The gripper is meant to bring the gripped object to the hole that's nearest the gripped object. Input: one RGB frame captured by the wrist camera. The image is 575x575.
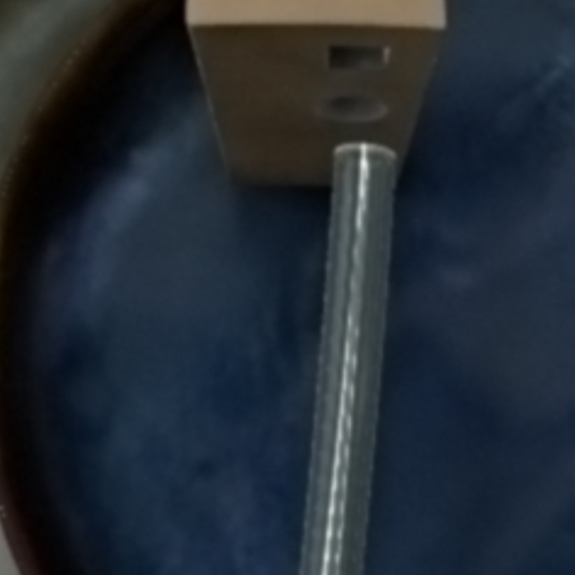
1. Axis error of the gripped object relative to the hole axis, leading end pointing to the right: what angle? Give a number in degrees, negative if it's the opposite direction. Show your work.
Leading end at (365, 153)
50 mm back along its center line: (342, 452)
If it were straight, that would be at (365, 454)
The difference has a component of 22.9 px to the left
At about 6.3 px/mm, that's 22.9 / 6.3 = 3.6 mm
Its tail end leans asin(3.6 / 50) = 4° that way, so its leading end points to the right
So: 4

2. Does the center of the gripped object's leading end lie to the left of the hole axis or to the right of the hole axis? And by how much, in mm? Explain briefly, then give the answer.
Leading end at (365, 153), hole at (351, 110)
Gap along the axis ≈ 6.9 mm
Pushed straight in, it lands at (364, 115)
Its miss has a component of 12.6 px to the right
Scale that way ≈ 6.17 px/mm
Offset = 12.6 / 6.17 = 2.0 mm
So: 2.0 mm right

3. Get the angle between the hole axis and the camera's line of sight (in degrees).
69
